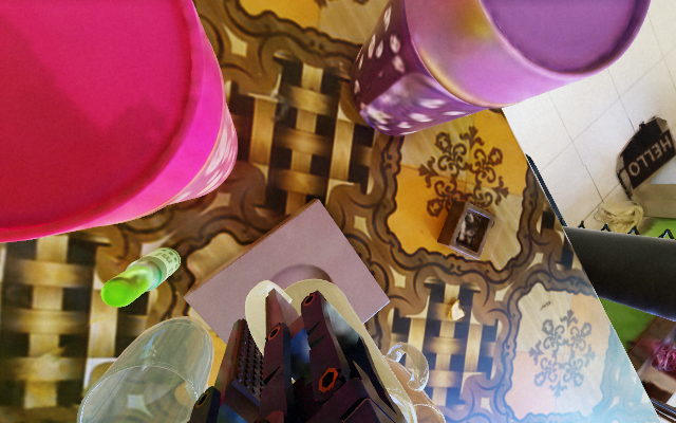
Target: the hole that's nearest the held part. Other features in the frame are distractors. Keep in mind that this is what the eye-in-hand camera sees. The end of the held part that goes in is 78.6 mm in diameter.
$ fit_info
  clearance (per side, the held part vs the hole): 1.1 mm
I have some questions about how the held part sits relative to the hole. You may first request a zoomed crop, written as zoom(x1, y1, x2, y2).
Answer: zoom(220, 230, 400, 410)
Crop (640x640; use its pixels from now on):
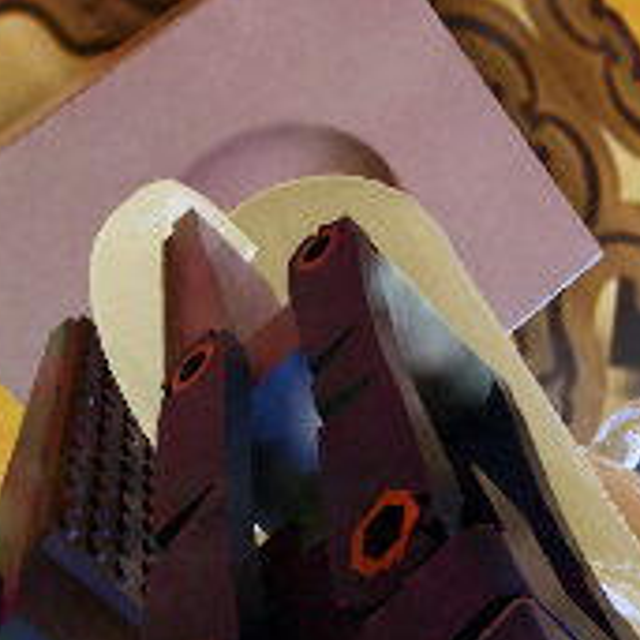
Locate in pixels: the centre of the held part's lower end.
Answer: (320, 318)
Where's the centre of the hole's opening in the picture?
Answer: (284, 254)
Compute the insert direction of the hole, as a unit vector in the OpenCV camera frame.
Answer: [-0.25, -0.07, 0.96]
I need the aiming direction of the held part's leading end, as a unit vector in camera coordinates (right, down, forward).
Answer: [-0.27, -0.11, 0.96]
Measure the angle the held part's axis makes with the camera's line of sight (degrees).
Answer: 30 deg
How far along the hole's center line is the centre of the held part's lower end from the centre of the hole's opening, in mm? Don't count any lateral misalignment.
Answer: Hard to tell from this far: about 26 to 57 mm. A closer look would help.
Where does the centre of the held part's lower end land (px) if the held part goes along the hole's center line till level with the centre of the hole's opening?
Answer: (303, 266)
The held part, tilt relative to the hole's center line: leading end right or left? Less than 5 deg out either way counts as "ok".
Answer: ok
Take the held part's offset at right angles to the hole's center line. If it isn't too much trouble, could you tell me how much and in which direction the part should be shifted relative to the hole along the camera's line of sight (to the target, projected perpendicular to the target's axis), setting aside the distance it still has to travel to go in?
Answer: 5.4 mm toward the camera
